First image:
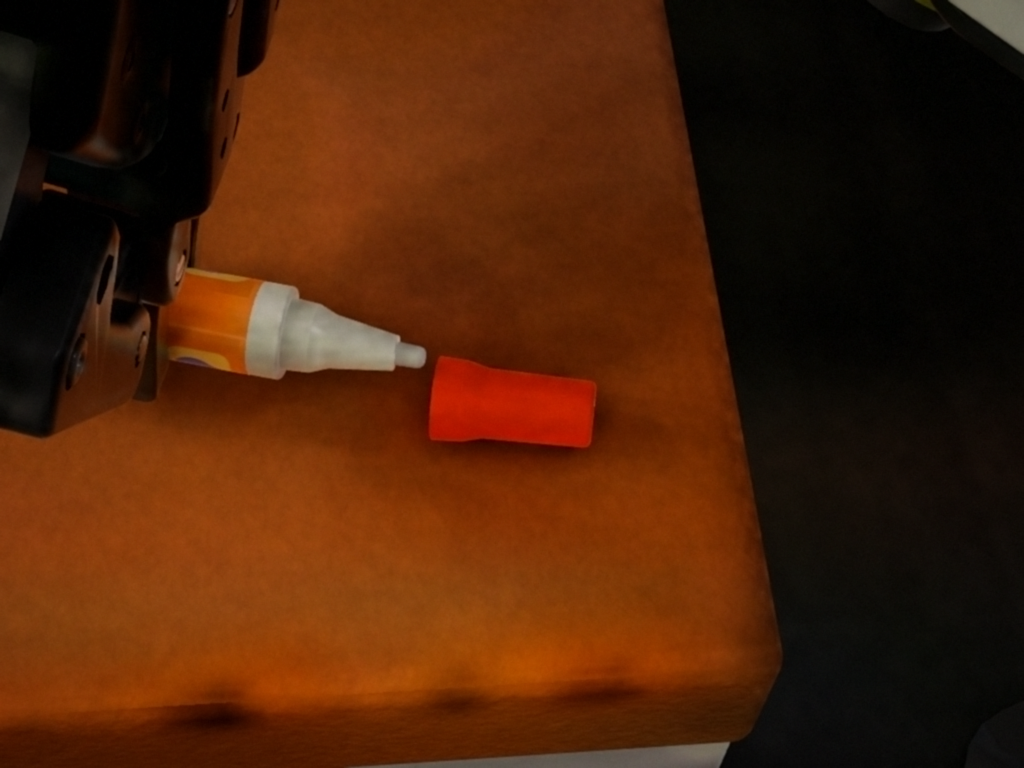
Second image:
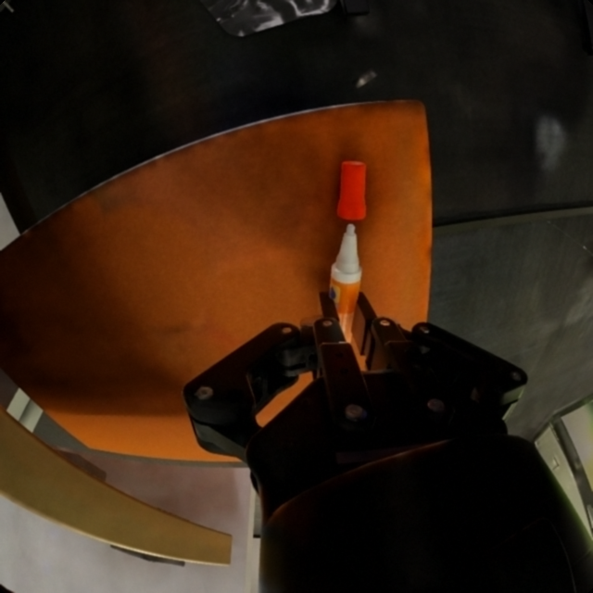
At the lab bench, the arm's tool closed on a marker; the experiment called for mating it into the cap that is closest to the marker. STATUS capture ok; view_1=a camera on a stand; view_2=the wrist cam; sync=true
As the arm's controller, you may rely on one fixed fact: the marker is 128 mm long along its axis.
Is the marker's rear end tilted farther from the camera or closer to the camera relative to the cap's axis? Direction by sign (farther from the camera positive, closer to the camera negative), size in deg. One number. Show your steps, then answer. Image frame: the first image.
Leading end at [425, 358]
30 mm back along its center line: [252, 327]
If it were straight, that would be at [252, 340]
The difference has a component of 1.7 px closer to the camera
At about 1.39 px/mm, that's 1.7 / 1.39 = 1.2 mm
Its rear end leans asin(1.2 / 30) = 2° that way, so its leading end points farther from the camera
Final answer: -2
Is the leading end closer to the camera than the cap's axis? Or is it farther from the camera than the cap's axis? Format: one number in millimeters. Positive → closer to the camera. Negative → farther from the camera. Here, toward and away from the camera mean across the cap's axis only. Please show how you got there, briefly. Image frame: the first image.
The first image: leading end at [425, 358], cap at [435, 397]
The second image: leading end at [351, 224], cap at [351, 214]
Let g be the gap along the axis, d the offset away from the first image's camera, and s the offset downward in the first image
s ≈ -6.5 mm
In the first image it looks 2.5 mm out along the axis: 0.99 g - 0.11 d = 2.5
In the second image it looks 0.1 mm across the axis (right is positive): -0.69 d + 0.73 s = 0.1
Solving: g = 1.7 mm, d = -7.0 mm
Final answer: 7.0
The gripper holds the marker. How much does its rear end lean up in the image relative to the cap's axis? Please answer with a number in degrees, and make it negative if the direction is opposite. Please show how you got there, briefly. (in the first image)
Leading end at [425, 358]
30 mm back along its center line: [252, 327]
If it were straight, that would be at [252, 340]
The difference has a component of 12.9 px up in the image
At about 5.85 px/mm, that's 12.9 / 5.85 = 2.2 mm
Its rear end leans asin(2.2 / 30) = 4° that way, so its leading end points down in the image
Final answer: 4
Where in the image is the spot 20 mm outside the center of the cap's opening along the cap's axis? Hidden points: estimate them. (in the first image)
[323, 385]
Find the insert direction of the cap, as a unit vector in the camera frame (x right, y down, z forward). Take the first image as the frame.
[0.99, 0.11, -0.05]
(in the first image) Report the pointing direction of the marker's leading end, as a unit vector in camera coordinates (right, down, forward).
[0.98, 0.18, -0.01]
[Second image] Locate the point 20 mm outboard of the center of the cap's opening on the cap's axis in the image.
[349, 248]
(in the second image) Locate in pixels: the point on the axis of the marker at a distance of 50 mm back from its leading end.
[342, 307]
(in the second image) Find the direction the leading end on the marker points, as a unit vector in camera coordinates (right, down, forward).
[0.01, -0.84, -0.54]
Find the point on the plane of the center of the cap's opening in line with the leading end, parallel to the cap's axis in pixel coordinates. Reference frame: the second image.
[351, 221]
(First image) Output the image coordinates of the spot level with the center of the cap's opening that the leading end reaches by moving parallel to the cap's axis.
[435, 359]
